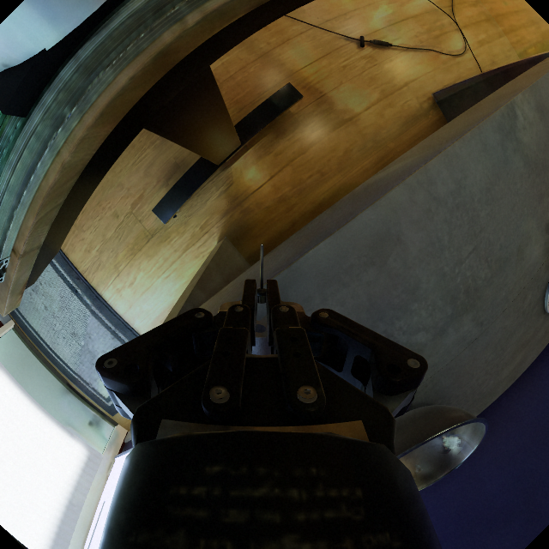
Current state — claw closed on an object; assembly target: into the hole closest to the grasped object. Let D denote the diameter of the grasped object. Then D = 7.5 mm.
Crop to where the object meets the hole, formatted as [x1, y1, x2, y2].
[200, 250, 300, 350]
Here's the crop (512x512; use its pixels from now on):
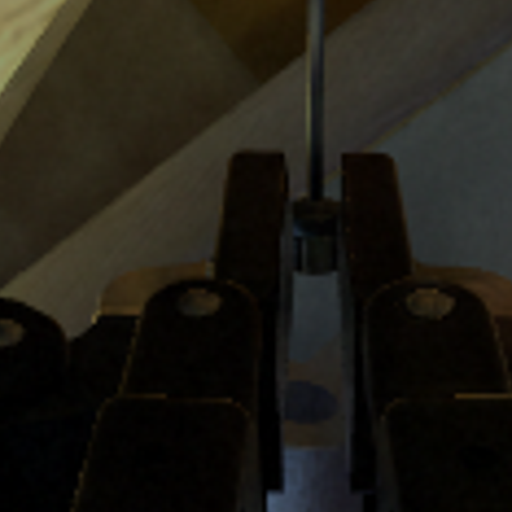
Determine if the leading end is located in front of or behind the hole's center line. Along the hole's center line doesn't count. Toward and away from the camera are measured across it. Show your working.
Leading end at [314, 264], hole at [299, 401]
Gap along the axis ≈ 22.5 mm
Pushed straight in, it lands at [294, 412]
Its miss has a component of 12.0 px toward the viewer
Scale that way ≈ 3.78 px/mm
Offset = 12.0 / 3.78 = 3.2 mm
Answer: In front
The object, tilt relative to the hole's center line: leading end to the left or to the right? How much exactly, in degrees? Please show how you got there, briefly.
Leading end at [314, 264]
30 mm back along its center line: [316, 39]
If it were straight, that would be at [344, 39]
The difference has a component of 28.3 px to the left
At about 8.33 px/mm, that's 28.3 / 8.33 = 3.4 mm
Its tail end leans asin(3.4 / 30) = 7° that way, so its leading end points to the right
Answer: 7 degrees right
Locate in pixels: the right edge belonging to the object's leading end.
[343, 265]
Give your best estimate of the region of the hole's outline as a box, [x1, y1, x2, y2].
[259, 380, 339, 423]
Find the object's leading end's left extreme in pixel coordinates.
[285, 263]
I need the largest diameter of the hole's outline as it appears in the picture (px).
81
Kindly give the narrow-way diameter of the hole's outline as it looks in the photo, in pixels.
41
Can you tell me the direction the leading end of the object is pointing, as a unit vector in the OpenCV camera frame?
[-0.03, 0.94, 0.35]
